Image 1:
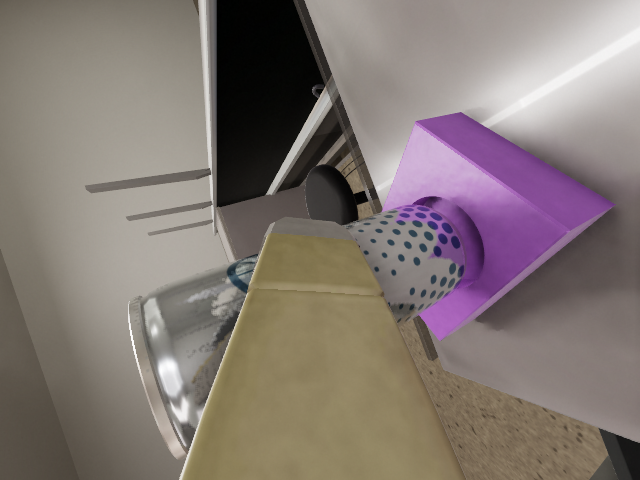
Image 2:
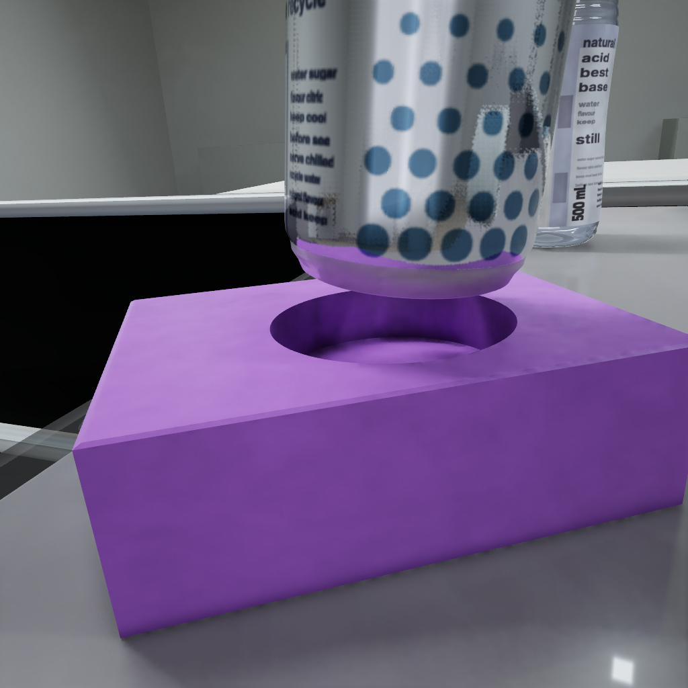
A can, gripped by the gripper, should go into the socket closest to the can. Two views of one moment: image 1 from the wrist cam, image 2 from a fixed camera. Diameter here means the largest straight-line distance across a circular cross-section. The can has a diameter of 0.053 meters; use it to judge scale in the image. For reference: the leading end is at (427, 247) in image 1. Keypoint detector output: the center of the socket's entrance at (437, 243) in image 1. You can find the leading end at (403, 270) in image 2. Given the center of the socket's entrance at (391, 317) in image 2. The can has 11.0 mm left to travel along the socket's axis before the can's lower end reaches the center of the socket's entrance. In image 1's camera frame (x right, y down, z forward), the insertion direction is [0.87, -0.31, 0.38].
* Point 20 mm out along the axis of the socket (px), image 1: (411, 254)
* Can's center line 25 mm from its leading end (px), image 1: (395, 262)
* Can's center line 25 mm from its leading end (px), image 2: (414, 151)
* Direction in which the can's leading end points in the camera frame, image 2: [-0.05, 0.93, 0.37]
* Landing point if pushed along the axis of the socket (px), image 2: (404, 317)
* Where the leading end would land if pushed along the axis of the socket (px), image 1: (441, 241)

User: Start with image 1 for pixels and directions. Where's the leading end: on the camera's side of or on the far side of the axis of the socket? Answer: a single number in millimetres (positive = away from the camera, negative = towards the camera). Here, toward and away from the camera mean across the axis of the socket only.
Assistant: -3

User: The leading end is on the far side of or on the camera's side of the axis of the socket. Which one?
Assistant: Camera's side

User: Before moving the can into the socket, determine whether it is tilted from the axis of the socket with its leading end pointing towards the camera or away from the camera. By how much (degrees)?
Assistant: 6° away

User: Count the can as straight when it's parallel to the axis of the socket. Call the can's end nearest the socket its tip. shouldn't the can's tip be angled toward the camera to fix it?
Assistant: yes

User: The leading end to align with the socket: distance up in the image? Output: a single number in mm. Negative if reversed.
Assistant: 0
